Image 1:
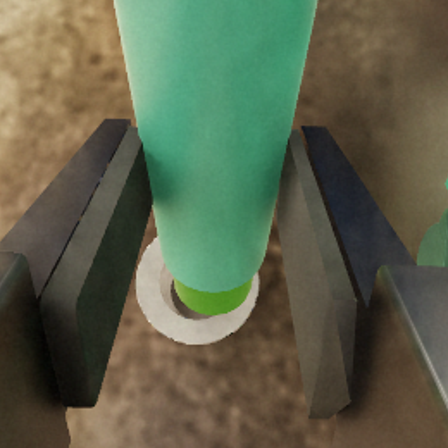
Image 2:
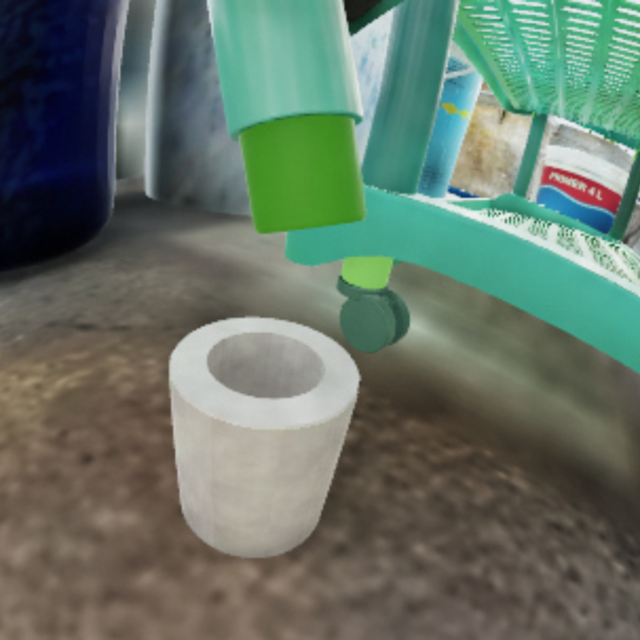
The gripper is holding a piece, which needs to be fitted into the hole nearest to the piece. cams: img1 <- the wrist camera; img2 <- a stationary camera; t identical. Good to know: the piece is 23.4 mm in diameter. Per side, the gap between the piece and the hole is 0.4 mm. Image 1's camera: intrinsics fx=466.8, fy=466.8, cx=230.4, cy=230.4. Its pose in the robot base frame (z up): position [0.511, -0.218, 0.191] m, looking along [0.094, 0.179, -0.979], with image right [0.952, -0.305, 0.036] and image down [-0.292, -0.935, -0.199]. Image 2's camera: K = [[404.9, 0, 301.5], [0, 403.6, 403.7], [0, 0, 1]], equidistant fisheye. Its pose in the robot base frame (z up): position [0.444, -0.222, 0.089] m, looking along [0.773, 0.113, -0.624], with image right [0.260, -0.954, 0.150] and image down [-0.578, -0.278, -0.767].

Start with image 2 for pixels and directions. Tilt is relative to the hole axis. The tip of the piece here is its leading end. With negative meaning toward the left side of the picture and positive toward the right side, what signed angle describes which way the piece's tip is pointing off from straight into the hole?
+17°
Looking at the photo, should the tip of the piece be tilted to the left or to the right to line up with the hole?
To the left.
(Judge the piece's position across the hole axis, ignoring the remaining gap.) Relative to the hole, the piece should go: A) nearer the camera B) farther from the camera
A
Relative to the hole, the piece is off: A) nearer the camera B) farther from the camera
B
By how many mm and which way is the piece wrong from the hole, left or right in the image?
4.6 mm right
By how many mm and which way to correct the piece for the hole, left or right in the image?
4.6 mm left
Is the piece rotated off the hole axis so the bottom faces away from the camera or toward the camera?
Toward
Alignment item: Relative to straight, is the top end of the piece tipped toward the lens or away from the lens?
The top end is tipped 11° away from the lens.
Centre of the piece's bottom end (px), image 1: (213, 280)
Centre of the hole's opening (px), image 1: (197, 281)
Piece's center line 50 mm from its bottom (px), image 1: (214, 149)
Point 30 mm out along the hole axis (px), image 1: (193, 270)
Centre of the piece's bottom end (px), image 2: (311, 225)
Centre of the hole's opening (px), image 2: (266, 361)
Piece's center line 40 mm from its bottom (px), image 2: (278, 22)
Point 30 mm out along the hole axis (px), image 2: (285, 215)
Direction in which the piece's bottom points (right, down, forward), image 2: [0.14, 0.87, 0.47]
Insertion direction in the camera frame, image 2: [-0.15, 0.77, 0.62]
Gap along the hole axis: 28.2 mm
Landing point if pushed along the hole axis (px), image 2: (289, 356)
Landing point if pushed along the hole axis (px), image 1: (213, 288)
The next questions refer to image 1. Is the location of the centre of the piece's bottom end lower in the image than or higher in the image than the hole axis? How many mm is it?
Lower, 2.3 mm
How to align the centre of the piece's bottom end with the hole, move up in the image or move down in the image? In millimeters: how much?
Up, 2.3 mm
